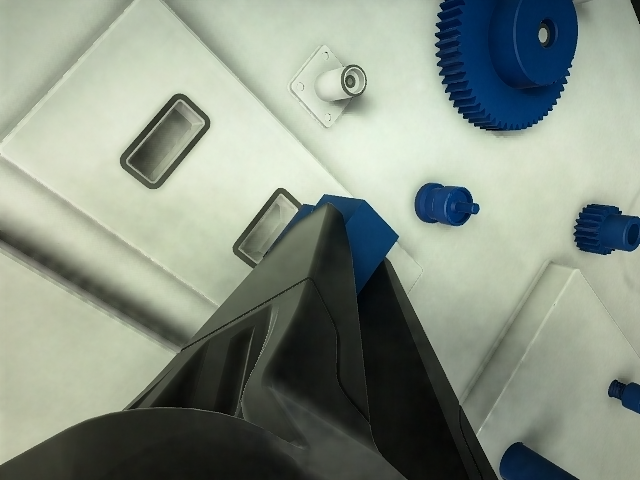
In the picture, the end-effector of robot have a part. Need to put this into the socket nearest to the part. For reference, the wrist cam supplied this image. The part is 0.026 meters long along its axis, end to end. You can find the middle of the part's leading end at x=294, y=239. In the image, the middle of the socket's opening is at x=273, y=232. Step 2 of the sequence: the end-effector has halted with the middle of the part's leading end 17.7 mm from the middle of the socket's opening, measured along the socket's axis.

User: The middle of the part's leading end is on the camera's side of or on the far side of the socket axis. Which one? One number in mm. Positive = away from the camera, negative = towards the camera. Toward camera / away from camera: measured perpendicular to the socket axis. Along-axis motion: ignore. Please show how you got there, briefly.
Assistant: Leading end at x=294, y=239, socket at x=273, y=232
Gap along the axis ≈ 17.7 mm
Pushed straight in, it lands at x=266, y=229
Its miss has a component of 8.0 px towards the camera
Scale that way ≈ 3.26 px/mm
Offset = 8.0 / 3.26 = 2.5 mm
So: -2.5
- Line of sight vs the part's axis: 28 degrees
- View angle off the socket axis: 26 degrees
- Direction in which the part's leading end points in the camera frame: [-0.49, -0.15, 0.86]
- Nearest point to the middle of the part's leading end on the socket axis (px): x=302, y=243
